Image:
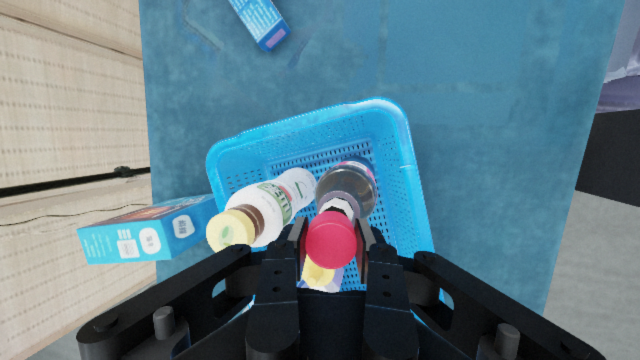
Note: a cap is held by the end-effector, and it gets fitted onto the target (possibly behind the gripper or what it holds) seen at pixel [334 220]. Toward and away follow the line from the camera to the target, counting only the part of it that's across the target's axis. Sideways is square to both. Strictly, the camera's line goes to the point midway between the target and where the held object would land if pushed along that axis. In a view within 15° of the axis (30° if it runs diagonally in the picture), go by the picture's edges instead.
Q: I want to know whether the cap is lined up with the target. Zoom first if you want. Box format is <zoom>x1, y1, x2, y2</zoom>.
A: <zoom>290, 180, 390, 280</zoom>
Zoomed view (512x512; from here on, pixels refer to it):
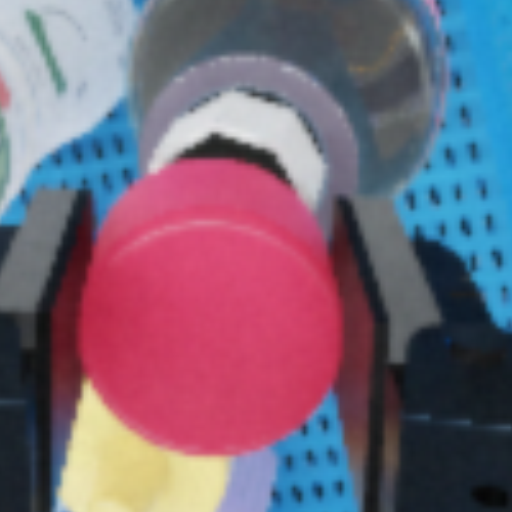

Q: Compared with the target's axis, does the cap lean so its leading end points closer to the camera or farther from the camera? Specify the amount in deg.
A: 4° farther

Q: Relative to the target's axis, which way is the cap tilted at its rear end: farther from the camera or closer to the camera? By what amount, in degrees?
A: 4° closer

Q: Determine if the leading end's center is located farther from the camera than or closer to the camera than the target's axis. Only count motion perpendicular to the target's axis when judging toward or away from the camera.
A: farther

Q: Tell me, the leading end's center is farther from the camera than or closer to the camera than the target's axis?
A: farther

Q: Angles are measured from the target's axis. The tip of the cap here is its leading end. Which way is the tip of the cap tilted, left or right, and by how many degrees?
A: Left, 8 degrees

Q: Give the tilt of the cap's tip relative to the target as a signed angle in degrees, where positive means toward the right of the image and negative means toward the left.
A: -8°
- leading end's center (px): (210, 272)
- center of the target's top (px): (225, 209)
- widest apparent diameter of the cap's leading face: 237 px
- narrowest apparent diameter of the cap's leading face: 223 px
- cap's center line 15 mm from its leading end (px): (210, 320)
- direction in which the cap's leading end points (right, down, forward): [0.04, -0.17, 0.99]
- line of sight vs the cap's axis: 22°
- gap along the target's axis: 14.0 mm
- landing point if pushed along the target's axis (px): (226, 234)
